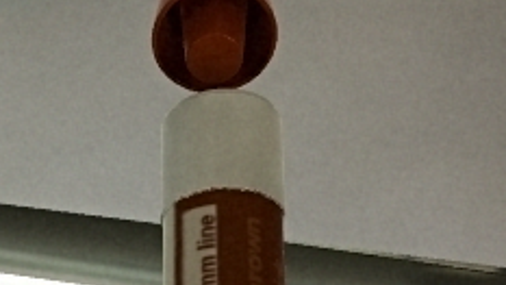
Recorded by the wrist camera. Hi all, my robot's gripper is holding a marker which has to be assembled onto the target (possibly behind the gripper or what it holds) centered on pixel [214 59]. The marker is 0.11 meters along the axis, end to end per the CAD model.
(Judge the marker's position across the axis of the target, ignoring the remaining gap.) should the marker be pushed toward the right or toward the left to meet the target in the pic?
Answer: toward the left

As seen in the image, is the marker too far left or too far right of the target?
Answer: Too far right

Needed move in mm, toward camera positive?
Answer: 6.8 mm

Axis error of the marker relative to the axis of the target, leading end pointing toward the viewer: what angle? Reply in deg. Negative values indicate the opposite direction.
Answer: 21

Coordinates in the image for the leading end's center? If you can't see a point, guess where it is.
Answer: (220, 122)

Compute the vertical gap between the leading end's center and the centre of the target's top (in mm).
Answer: 6.2

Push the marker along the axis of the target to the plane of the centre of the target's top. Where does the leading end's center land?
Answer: (220, 98)

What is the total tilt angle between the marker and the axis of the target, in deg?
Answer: 21
